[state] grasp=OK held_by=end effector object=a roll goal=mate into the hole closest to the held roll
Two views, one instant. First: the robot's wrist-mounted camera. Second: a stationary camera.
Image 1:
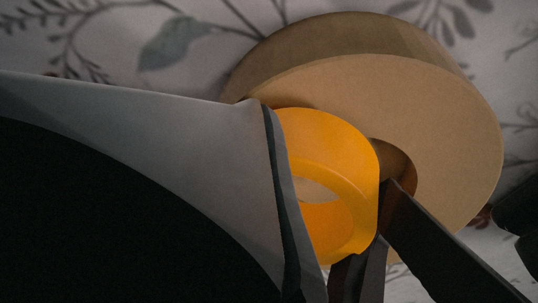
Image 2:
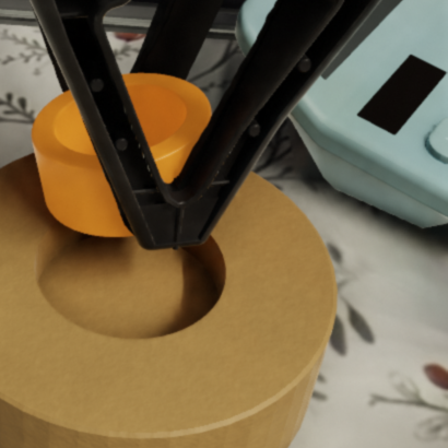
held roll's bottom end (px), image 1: (304, 166)
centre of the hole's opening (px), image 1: (346, 190)
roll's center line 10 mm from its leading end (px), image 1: (296, 194)
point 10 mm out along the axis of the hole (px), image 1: (351, 216)
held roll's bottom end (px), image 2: (129, 184)
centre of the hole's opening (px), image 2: (129, 264)
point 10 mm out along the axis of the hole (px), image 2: (132, 231)
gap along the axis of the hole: 5.4 mm
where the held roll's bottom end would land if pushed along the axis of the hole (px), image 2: (128, 202)
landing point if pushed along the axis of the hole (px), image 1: (303, 153)
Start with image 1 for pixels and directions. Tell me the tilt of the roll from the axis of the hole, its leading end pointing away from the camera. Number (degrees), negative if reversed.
0
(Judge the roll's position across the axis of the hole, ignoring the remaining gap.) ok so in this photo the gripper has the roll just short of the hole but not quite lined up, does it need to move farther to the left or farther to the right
farther to the right
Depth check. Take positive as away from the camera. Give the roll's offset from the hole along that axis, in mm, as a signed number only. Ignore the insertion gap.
-16.2
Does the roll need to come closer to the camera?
No.
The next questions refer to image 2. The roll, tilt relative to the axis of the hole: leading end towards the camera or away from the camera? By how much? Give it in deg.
towards, 6°
